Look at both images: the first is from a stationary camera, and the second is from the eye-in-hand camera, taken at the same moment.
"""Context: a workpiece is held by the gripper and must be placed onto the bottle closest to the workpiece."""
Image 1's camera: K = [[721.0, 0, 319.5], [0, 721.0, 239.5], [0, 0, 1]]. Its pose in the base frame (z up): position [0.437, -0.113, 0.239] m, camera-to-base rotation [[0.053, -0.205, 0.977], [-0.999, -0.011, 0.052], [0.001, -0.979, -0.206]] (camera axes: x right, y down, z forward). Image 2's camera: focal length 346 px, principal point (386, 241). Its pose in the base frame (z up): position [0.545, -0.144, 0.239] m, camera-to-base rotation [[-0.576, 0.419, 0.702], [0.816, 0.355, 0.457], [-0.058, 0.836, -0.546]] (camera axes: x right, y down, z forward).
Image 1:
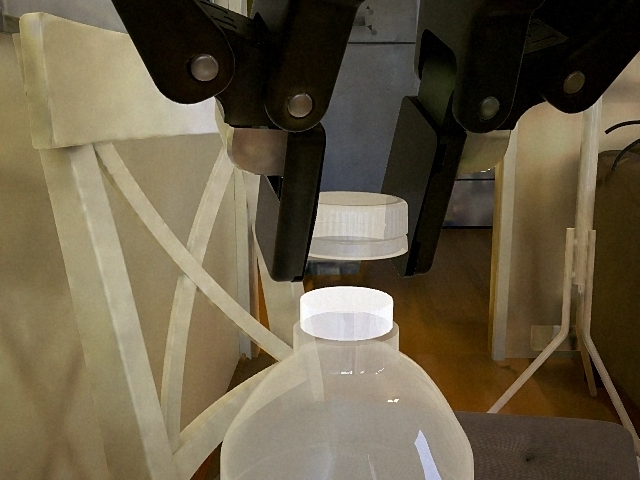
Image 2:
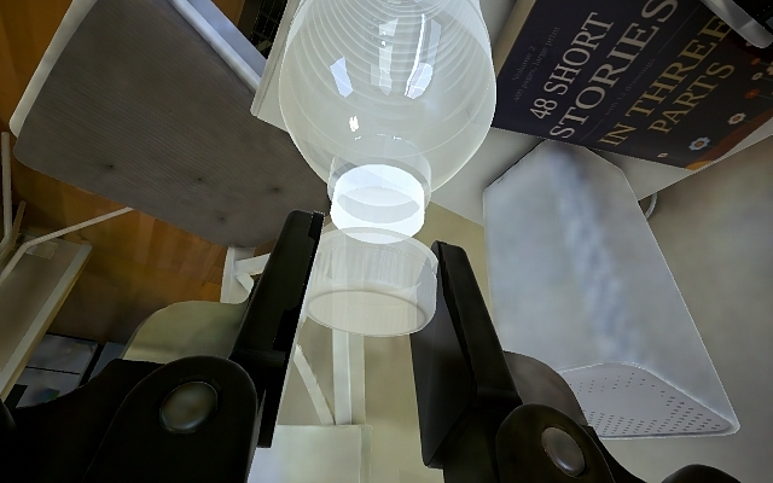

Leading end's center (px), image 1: (347, 247)
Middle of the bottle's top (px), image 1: (346, 298)
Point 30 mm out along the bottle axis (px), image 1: (347, 171)
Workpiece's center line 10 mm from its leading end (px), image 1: (349, 204)
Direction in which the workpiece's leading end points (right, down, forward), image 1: [-0.02, 0.98, 0.19]
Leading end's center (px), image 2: (372, 264)
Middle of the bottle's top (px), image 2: (377, 218)
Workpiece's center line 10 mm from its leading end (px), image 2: (367, 309)
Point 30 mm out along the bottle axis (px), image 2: (365, 348)
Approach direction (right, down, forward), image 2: [0.06, -0.84, 0.55]
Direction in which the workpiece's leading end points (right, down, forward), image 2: [0.08, -0.83, 0.54]
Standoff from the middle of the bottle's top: 12 mm
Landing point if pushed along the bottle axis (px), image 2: (376, 217)
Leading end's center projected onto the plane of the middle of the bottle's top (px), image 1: (347, 298)
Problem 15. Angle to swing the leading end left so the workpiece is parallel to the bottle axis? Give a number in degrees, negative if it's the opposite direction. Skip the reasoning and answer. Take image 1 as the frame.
-1
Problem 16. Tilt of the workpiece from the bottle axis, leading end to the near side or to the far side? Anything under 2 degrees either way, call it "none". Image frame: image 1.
none
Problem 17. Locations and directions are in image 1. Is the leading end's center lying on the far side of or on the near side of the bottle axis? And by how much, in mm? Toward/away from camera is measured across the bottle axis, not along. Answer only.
0 mm
